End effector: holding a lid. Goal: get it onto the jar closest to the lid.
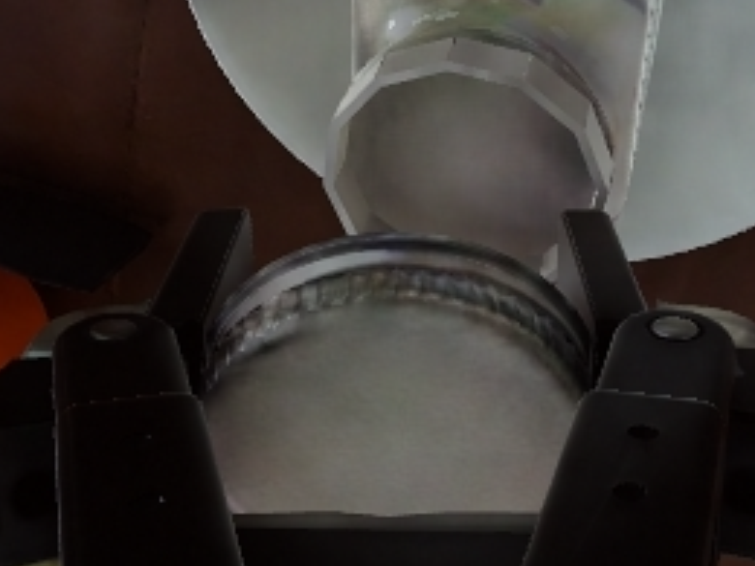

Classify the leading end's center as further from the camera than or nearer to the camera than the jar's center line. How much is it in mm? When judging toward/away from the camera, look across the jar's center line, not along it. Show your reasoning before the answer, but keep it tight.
Leading end at (400, 385), jar at (461, 188)
Gap along the axis ≈ 36.2 mm
Pushed straight on, it lands at (463, 198)
Its miss has a component of 8.9 px further from the camera
Scale that way ≈ 5.99 px/mm
Offset = 8.9 / 5.99 = 1.5 mm
Answer: Further, 1.5 mm
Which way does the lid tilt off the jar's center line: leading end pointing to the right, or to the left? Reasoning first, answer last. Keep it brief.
Leading end at (400, 385)
10 mm back along its center line: (396, 452)
If it were straight, that would be at (378, 450)
The difference has a component of 17.8 px to the right
At about 9.49 px/mm, that's 17.8 / 9.49 = 1.9 mm
Its tail end leans asin(1.9 / 10) = 11° that way, so its leading end points to the left
Answer: Left
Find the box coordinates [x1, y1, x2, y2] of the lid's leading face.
[200, 227, 598, 518]
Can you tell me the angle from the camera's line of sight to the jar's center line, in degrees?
37°
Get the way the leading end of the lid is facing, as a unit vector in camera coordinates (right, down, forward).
[0.00, -0.57, 0.82]
